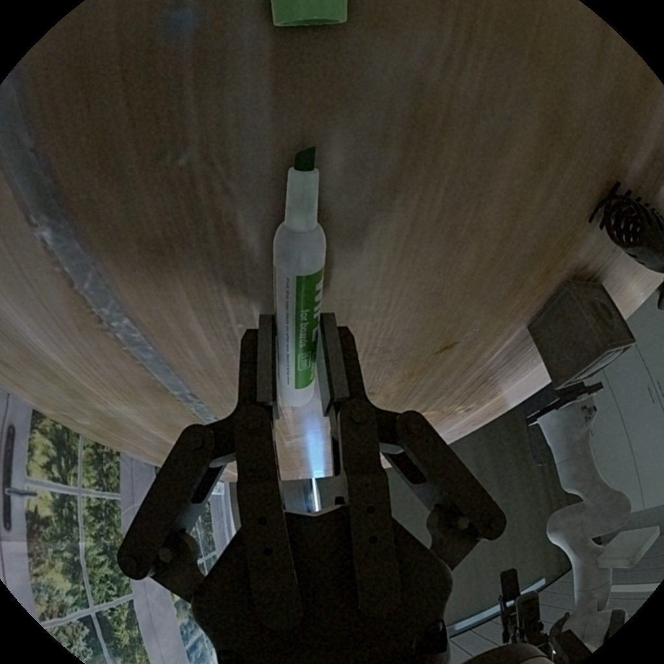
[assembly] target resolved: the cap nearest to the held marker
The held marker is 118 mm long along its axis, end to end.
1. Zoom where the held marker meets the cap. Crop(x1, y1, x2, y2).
crop(230, 0, 520, 290)
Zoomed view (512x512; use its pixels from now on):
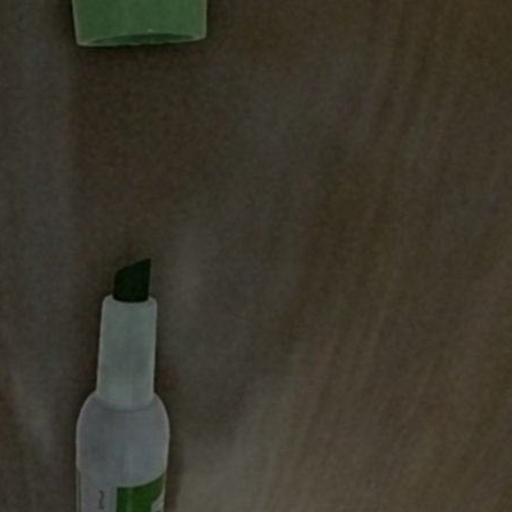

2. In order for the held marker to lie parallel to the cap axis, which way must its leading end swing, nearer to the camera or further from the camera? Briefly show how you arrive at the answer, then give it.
Leading end at [139, 257]
30 mm back along its center line: [128, 430]
If it were straight, that would be at [150, 417]
The difference has a component of 13.8 px nearer to the camera
At about 3.44 px/mm, that's 13.8 / 3.44 = 4.0 mm
Its rear end leans asin(4.0 / 30) = 8° that way, so its leading end points further from the camera
Final answer: Nearer

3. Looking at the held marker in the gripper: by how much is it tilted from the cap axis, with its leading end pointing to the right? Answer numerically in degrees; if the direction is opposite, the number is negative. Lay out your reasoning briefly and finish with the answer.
Leading end at [139, 257]
30 mm back along its center line: [128, 430]
If it were straight, that would be at [150, 417]
The difference has a component of 22.8 px to the left
At about 5.74 px/mm, that's 22.8 / 5.74 = 4.0 mm
Its rear end leans asin(4.0 / 30) = 8° that way, so its leading end points to the right
Final answer: 8

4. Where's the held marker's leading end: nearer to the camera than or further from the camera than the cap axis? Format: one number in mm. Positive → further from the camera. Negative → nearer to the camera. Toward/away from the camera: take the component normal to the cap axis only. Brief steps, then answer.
Leading end at [139, 257], cap at [141, 39]
Gap along the axis ≈ 32.6 mm
Pushed straight in, it lands at [126, 38]
Its miss has a component of 1.4 px nearer to the camera
Scale that way ≈ 0.73 px/mm
Offset = 1.4 / 0.73 = 1.9 mm
Final answer: -1.9

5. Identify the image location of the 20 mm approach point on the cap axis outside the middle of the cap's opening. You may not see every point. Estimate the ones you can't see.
[147, 172]

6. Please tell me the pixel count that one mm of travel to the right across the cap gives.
8.2
